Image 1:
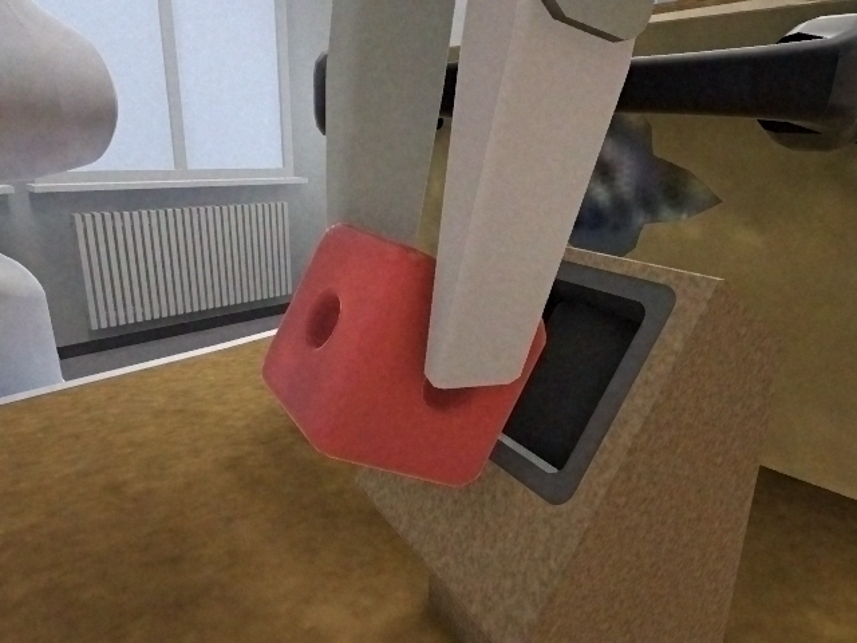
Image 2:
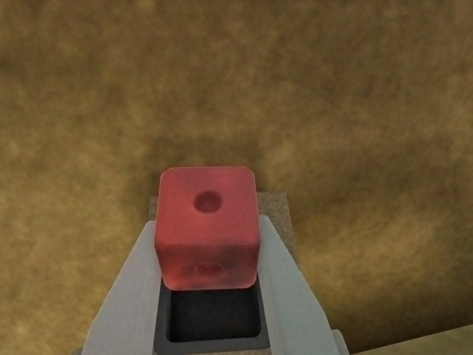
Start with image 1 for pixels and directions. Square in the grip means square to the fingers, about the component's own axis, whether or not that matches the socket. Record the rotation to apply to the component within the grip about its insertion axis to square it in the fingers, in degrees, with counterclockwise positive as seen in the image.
+2°
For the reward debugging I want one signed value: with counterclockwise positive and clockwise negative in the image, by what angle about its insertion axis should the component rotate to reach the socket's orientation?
2°
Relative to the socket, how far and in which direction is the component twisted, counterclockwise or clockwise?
It's twisted 2° clockwise.
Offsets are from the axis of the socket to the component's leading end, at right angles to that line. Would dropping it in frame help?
No
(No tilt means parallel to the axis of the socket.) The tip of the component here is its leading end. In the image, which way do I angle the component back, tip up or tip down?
Tip down
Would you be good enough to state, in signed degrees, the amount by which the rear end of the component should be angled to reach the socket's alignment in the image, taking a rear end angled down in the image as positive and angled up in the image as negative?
-5°
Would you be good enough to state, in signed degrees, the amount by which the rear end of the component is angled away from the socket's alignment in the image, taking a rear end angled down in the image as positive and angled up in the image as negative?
+5°
